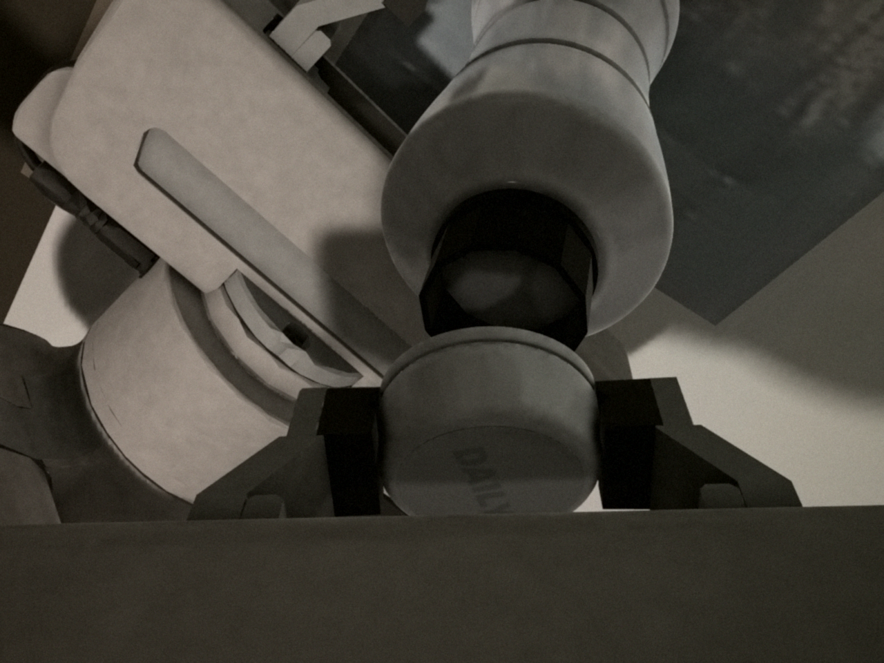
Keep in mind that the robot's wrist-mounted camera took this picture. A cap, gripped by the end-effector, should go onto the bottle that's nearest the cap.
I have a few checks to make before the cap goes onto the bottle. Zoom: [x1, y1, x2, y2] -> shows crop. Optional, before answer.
[220, 180, 660, 620]
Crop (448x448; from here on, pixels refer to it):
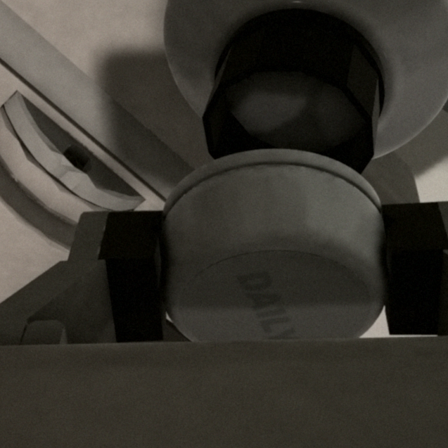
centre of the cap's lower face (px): (271, 222)
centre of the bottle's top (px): (287, 136)
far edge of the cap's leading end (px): (254, 286)
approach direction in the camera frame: [0.19, -0.62, 0.76]
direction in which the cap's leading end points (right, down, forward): [0.00, -0.73, 0.68]
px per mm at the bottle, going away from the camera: 4.0
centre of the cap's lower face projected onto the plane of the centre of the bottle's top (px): (289, 147)

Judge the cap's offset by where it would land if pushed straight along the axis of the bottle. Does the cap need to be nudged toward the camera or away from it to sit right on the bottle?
Toward it

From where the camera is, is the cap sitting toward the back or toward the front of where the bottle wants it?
back

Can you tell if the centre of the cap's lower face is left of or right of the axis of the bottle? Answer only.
right

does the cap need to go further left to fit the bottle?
yes

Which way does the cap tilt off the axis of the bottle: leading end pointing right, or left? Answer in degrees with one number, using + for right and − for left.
-12

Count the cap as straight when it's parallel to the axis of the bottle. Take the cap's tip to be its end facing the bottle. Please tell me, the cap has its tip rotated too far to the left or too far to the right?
Too far to the left.

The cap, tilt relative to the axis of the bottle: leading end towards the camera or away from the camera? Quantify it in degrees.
towards, 6°

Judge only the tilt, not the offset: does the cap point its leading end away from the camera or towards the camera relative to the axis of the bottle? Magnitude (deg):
towards, 6°
